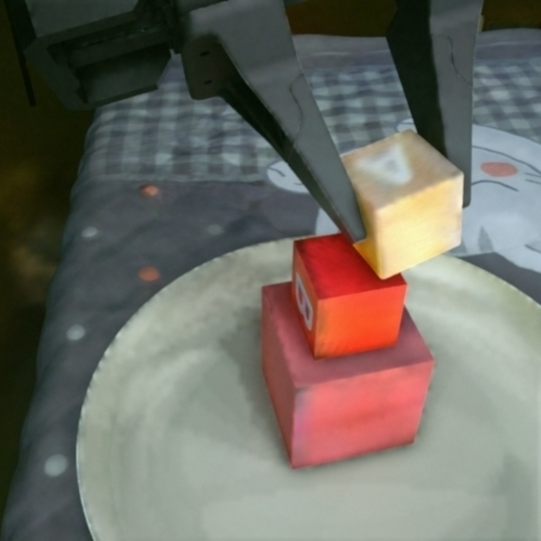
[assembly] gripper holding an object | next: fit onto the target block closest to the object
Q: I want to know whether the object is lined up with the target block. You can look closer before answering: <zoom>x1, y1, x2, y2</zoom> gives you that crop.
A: <zoom>211, 50, 541, 380</zoom>
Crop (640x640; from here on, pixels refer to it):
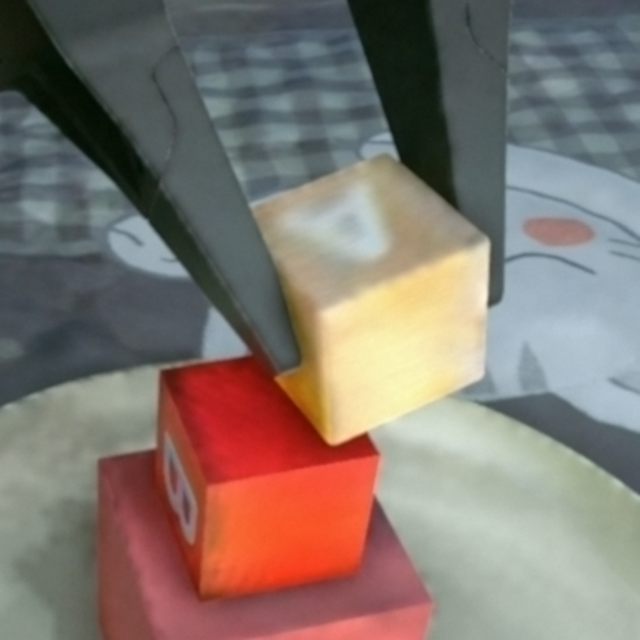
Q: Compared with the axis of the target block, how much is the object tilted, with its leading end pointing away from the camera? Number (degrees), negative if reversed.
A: 4.3
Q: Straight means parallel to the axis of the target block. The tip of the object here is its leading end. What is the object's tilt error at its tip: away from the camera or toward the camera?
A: The tip is off by 4.3° away from the camera.
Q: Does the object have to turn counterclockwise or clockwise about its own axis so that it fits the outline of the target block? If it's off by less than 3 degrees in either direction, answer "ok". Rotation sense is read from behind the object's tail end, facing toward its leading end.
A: Clockwise
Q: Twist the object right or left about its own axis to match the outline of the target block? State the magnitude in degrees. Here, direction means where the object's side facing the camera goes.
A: Left, 9.5 degrees
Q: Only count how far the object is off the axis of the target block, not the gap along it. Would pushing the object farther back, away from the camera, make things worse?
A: Yes
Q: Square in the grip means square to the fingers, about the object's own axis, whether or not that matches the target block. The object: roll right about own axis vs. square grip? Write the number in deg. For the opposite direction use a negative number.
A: 8.2
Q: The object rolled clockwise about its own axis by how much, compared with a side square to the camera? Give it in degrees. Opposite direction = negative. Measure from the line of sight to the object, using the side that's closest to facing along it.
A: -29.1
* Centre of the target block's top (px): (266, 410)
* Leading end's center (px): (362, 363)
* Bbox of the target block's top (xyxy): [157, 342, 382, 486]
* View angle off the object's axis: 46.7 degrees
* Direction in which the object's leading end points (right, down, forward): [0.17, 0.69, 0.70]
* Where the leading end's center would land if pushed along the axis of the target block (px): (357, 395)
